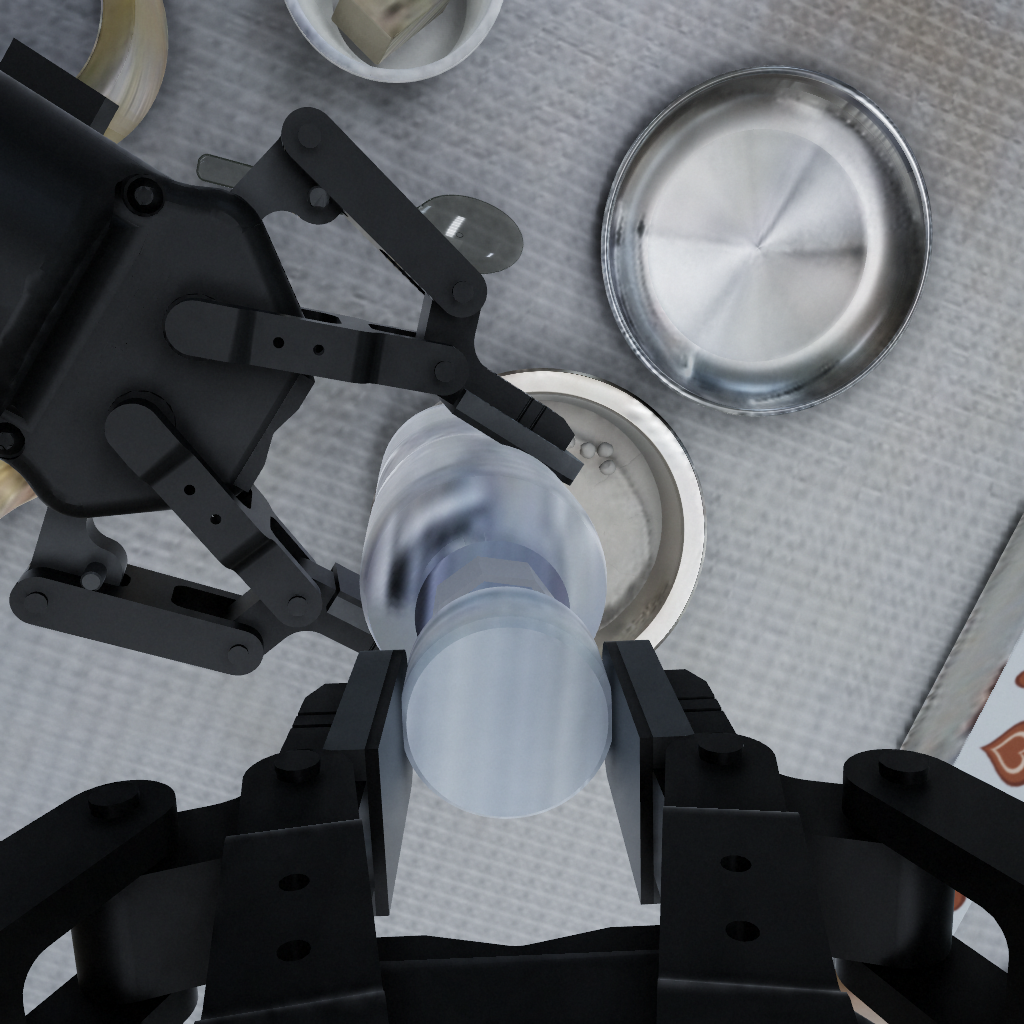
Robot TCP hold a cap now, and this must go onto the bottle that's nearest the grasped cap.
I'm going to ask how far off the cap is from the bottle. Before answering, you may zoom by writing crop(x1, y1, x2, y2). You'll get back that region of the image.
crop(310, 400, 720, 810)
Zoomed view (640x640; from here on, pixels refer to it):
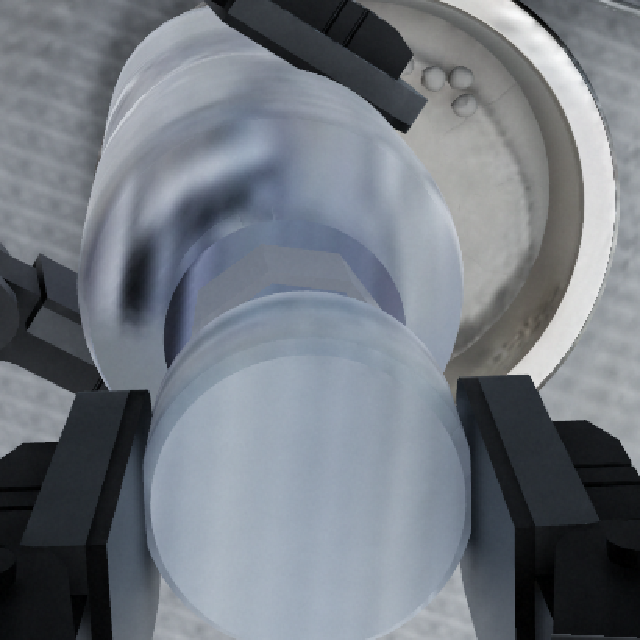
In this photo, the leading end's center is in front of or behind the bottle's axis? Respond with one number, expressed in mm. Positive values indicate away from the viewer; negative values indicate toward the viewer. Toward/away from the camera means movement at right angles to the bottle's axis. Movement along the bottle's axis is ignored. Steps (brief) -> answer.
Leading end at [304, 439], bottle at [294, 372]
Gap along the axis ≈ 30.1 mm
Pushed straight on, it lands at [283, 347]
Its miss has a component of 26.8 px toward the viewer
Scale that way ≈ 7.92 px/mm
Offset = 26.8 / 7.92 = 3.4 mm
=> -3.4
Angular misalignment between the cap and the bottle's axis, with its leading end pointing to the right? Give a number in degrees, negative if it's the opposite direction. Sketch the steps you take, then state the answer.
Leading end at [304, 439]
10 mm back along its center line: [306, 477]
If it were straight, that would be at [313, 477]
The difference has a component of 6.4 px to the left
At about 10.46 px/mm, that's 6.4 / 10.46 = 0.6 mm
Its tail end leans asin(0.6 / 10) = 3° that way, so its leading end points to the right
=> 3
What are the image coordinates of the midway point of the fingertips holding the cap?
[307, 502]
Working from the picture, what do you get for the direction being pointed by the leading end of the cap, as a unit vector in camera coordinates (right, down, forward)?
[-0.03, -0.21, 0.98]
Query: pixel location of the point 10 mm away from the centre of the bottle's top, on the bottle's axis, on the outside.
[301, 400]
